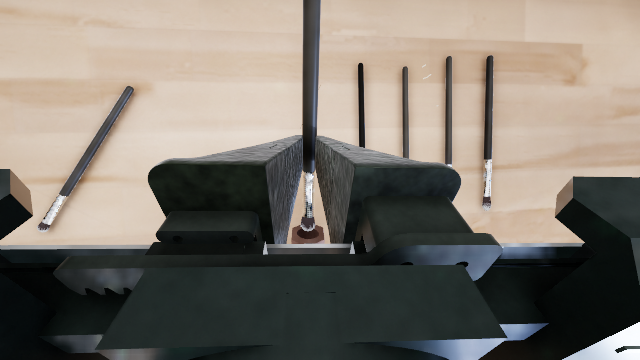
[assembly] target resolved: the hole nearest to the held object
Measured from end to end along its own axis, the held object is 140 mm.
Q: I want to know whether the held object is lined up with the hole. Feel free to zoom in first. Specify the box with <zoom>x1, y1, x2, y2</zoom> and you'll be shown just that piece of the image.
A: <zoom>260, 150, 360, 250</zoom>
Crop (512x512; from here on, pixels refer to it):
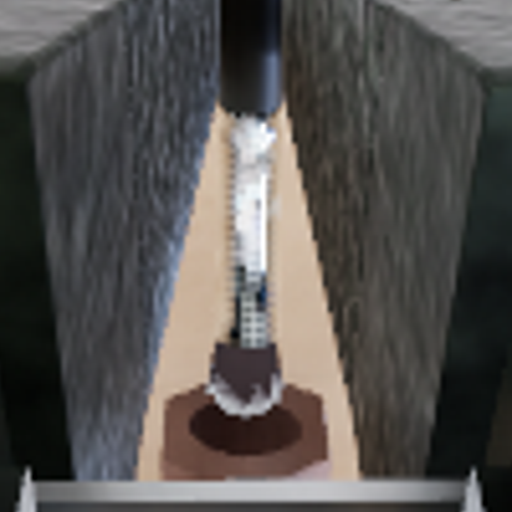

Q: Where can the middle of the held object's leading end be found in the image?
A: x=246, y=413

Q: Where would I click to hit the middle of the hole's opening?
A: x=245, y=427

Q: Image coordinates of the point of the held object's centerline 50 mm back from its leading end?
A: x=250, y=122

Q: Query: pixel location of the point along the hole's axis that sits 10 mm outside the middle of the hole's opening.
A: x=246, y=370

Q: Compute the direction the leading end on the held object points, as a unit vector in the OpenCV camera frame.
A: [-0.04, 0.81, 0.59]

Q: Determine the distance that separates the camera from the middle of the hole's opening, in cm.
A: 16.9 cm

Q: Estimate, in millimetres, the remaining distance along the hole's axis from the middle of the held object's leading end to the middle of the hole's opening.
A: 2 mm

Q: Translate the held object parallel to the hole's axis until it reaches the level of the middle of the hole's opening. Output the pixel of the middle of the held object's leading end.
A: x=246, y=424

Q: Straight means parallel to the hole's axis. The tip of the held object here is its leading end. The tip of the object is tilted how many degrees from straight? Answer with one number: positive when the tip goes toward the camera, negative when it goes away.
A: -9°

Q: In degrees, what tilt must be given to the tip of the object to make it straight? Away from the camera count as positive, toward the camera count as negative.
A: -9°

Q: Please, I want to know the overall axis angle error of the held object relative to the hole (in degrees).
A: 9 degrees
